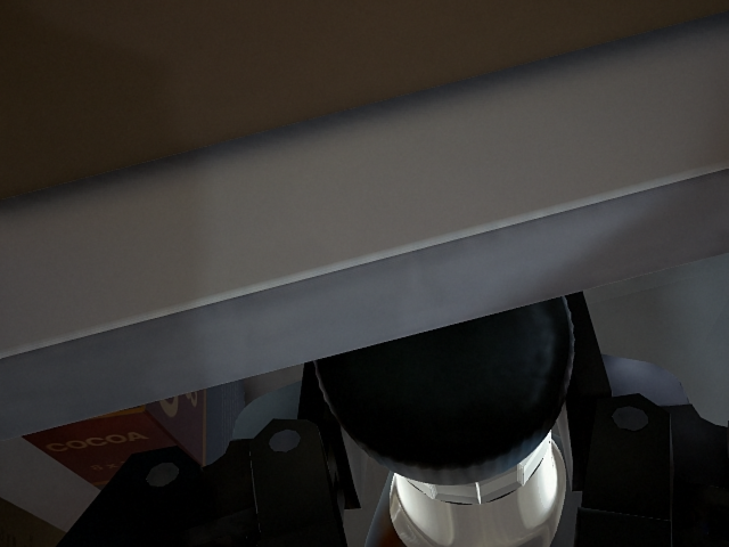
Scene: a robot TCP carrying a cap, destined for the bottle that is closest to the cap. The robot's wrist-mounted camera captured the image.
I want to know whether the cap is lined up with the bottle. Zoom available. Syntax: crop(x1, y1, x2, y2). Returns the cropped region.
crop(180, 137, 590, 547)
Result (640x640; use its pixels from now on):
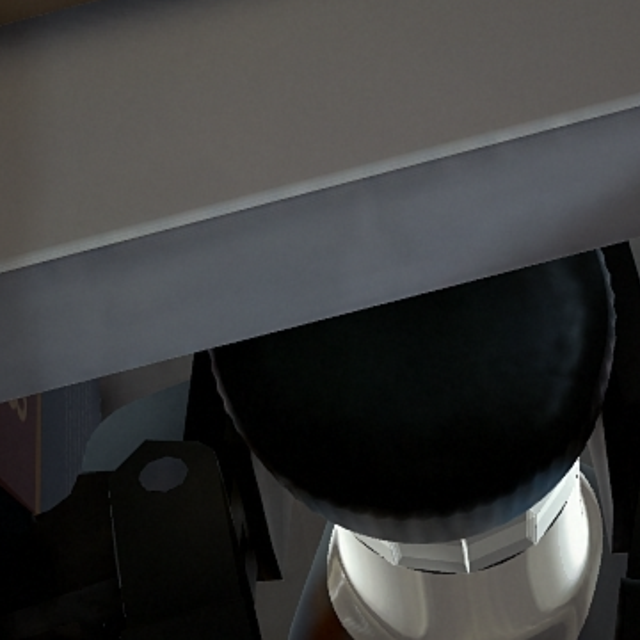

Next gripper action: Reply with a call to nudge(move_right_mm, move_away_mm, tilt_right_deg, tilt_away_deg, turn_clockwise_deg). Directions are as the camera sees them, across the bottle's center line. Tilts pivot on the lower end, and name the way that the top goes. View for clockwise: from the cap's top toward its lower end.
nudge(1.9, 2.8, 1, 8, 0)

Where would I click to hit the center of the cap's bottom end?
(416, 353)

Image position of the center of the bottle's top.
(440, 407)

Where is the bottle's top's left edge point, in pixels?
(301, 426)

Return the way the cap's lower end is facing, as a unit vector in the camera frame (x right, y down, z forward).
[0.15, 0.39, 0.91]

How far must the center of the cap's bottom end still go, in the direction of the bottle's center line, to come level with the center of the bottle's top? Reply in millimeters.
23.0 mm

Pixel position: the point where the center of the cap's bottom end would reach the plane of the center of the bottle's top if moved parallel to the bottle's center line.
(429, 430)
